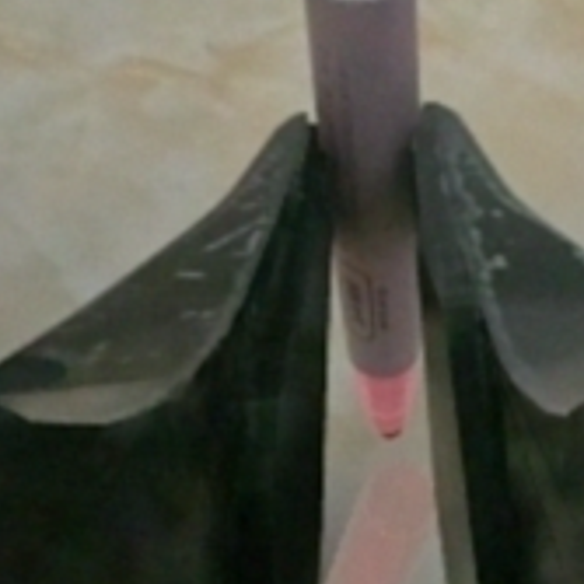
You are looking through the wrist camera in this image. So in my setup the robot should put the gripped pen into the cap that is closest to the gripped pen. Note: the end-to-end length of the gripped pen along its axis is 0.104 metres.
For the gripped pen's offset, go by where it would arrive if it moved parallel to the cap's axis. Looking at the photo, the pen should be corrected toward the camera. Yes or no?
Yes
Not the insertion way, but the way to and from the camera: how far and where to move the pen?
8.3 mm closer to the camera
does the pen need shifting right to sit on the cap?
yes
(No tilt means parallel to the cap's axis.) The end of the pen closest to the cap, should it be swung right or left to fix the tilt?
It should be swung left.
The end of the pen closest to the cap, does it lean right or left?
It leans right.
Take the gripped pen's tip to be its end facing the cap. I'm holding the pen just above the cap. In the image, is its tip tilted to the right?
Yes
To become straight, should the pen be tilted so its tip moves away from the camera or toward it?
It should be tilted so its tip moves toward the camera.
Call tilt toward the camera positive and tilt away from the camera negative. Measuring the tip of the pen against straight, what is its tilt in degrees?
-5°
